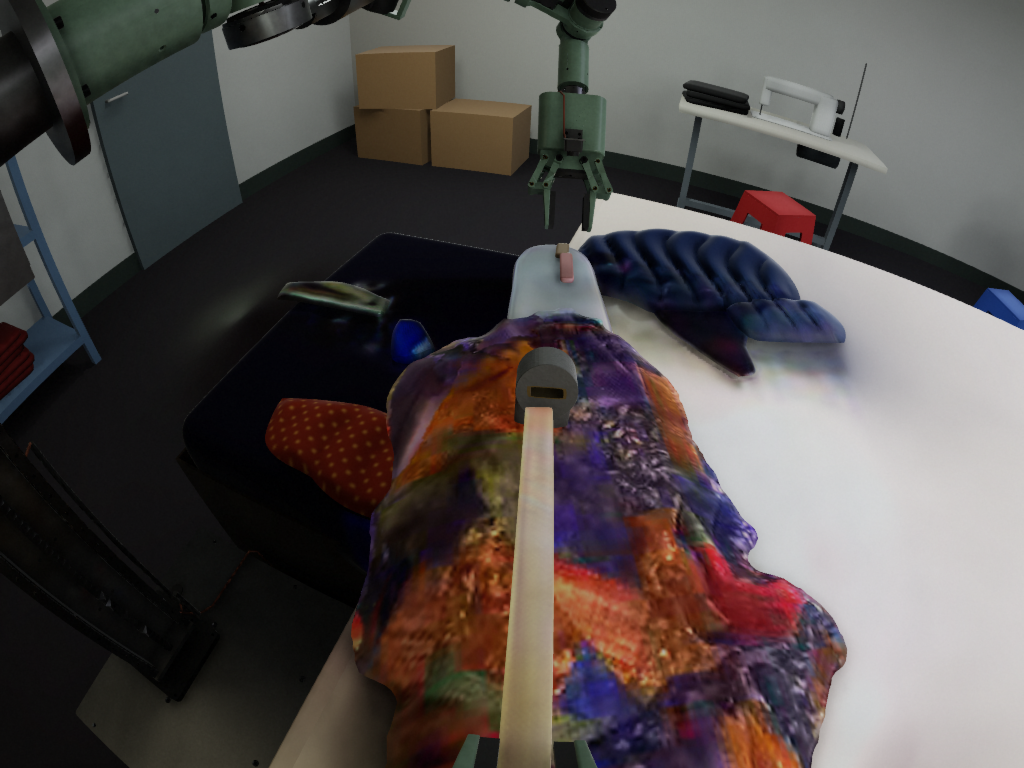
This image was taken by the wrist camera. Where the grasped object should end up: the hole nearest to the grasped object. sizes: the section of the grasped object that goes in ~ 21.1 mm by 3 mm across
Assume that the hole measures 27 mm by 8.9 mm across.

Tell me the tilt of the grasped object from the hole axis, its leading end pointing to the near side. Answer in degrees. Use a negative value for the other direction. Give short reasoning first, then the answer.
If it were straight, the grasped object would be seen about 31° from end-on
It's seen about 32° from end-on
Its tail end leans 32 - 31 = 1° to the far side, so its leading end points to the near side
Answer: 1

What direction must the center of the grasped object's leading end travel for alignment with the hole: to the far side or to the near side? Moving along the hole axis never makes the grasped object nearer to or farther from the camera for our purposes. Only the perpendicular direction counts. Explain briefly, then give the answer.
Leading end at x=539, y=408, hole at x=546, y=392
Gap along the axis ≈ 21.1 mm
Pushed straight in, it lands at x=539, y=394
Its miss has a component of 1.5 px to the far side
Scale that way ≈ 1.09 px/mm
Offset = 1.5 / 1.09 = 1.4 mm
Answer: Near side

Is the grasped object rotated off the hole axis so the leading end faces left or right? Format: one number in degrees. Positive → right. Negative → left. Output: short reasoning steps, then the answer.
Leading end at x=539, y=408
50 mm back along its center line: x=537, y=447
If it were straight, that would be at x=538, y=446
The difference has a component of 0.8 px left
At about 1.47 px/mm, that's 0.8 / 1.47 = 0.5 mm
Its tail end leans asin(0.5 / 50) = 1° that way, so its leading end points right
Answer: 1
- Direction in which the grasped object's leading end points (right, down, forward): [0.06, -0.49, 0.87]
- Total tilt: 1°
